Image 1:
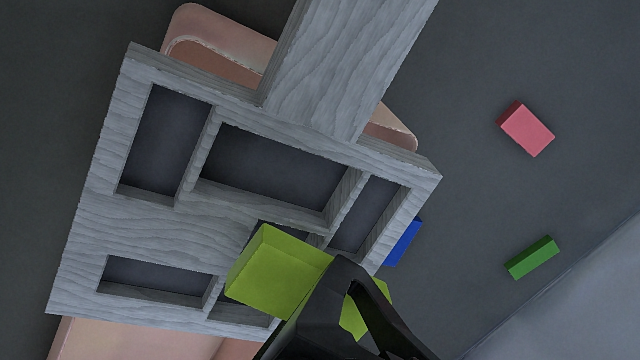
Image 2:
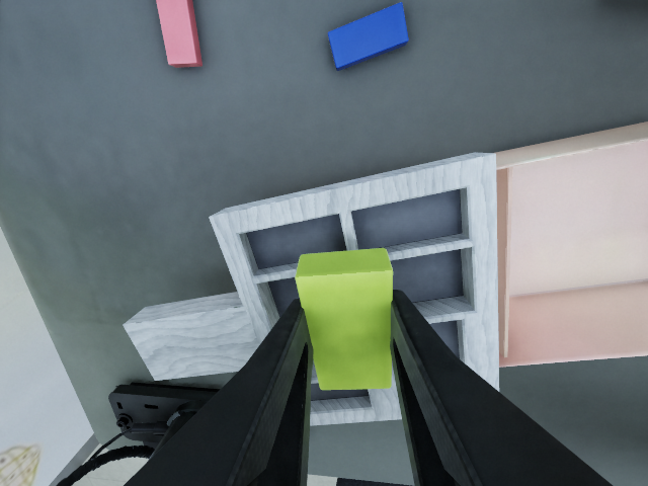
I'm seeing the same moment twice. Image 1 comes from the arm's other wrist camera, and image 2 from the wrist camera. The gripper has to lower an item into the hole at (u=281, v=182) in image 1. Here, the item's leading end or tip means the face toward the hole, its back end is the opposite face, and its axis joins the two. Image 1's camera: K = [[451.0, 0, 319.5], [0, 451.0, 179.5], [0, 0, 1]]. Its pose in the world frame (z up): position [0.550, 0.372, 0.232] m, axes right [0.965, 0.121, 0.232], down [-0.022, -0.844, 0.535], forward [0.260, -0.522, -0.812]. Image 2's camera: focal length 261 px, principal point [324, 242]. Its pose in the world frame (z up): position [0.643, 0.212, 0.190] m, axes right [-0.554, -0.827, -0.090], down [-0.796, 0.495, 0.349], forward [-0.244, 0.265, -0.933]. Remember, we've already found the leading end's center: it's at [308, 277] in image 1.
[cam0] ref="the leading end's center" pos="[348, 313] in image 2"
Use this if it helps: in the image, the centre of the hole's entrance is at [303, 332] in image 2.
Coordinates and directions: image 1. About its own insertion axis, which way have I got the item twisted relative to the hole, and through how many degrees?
Clockwise, through 6.5 degrees.

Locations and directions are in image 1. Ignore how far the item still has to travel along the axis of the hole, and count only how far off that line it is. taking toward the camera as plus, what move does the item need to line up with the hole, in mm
+34.3 mm

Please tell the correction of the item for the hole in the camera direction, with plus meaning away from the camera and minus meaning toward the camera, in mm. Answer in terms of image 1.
-34.3 mm

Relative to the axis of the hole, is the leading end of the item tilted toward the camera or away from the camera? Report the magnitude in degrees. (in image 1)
away, 6.4°

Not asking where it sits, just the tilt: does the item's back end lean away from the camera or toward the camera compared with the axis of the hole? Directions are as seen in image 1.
toward

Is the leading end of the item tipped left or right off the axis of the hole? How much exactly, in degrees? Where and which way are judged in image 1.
right, 8.1°

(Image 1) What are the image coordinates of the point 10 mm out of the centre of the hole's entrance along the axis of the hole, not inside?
[285, 196]

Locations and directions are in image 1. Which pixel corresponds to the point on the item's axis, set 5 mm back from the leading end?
[309, 286]

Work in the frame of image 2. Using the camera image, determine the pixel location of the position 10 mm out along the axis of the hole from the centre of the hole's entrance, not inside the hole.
[300, 346]

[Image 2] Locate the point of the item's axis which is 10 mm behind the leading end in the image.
[349, 334]

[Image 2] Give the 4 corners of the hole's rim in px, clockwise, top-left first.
[254, 283], [321, 272], [347, 375], [289, 381]

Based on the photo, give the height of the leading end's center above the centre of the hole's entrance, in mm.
19.9 mm

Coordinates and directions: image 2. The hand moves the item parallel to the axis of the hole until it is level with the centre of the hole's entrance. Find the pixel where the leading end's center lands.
[348, 287]

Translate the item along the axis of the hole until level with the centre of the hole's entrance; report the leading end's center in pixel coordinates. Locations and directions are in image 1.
[298, 245]
